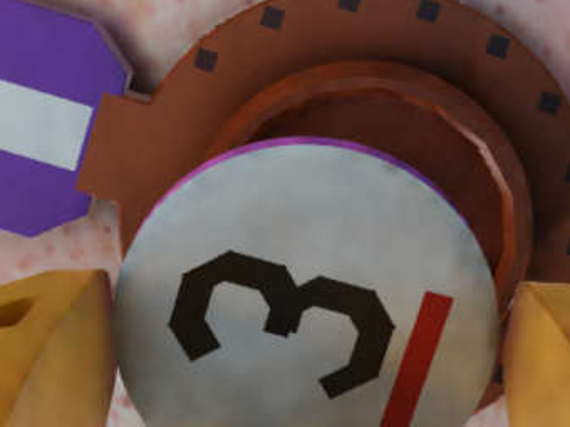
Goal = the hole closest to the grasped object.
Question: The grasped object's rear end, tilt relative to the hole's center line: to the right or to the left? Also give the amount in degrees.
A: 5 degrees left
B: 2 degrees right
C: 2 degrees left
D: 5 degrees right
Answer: C
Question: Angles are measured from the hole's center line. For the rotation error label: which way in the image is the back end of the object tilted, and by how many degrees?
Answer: Left, 2°
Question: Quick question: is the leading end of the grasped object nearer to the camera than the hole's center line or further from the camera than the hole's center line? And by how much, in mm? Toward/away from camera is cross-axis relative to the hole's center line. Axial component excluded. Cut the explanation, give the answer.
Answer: nearer, 3.7 mm
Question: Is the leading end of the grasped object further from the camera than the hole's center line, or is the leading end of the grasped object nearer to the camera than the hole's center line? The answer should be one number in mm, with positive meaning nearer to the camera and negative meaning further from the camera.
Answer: 3.7
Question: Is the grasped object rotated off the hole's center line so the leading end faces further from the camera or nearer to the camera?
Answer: nearer
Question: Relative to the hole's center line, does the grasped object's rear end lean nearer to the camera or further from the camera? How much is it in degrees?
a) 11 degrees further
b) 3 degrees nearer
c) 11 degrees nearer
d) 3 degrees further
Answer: d
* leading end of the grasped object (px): (305, 315)
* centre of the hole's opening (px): (362, 239)
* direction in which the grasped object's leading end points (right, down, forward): [0.01, -0.18, 0.98]
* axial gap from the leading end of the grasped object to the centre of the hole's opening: 30.6 mm
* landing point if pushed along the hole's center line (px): (303, 220)
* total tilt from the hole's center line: 4 degrees
